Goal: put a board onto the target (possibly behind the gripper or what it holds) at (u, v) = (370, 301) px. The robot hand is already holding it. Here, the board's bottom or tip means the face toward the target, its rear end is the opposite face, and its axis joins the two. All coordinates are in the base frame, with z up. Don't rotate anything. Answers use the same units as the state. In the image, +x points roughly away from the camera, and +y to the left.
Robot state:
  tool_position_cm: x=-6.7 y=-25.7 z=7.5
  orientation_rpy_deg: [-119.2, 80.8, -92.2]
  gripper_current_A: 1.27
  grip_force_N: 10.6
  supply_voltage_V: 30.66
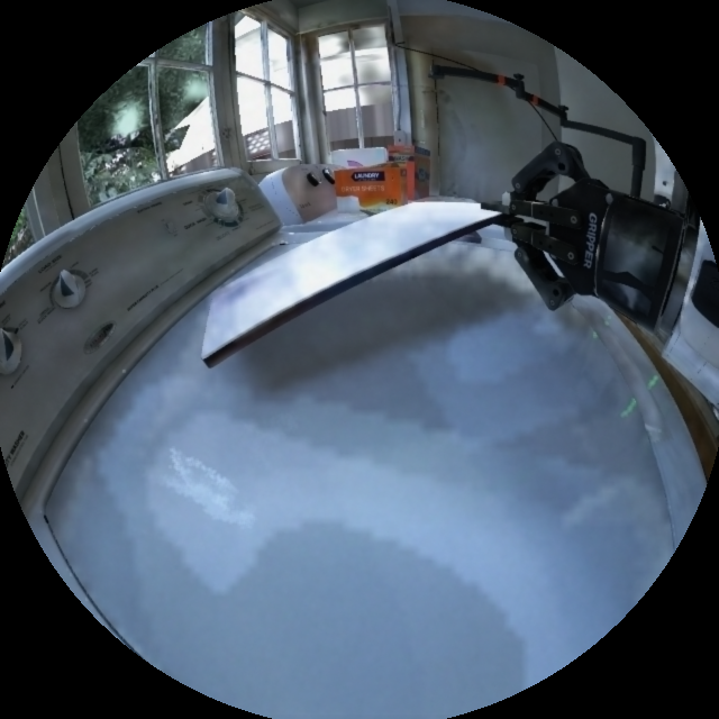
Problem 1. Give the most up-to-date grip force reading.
10.6 N

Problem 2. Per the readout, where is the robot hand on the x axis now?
-6.7
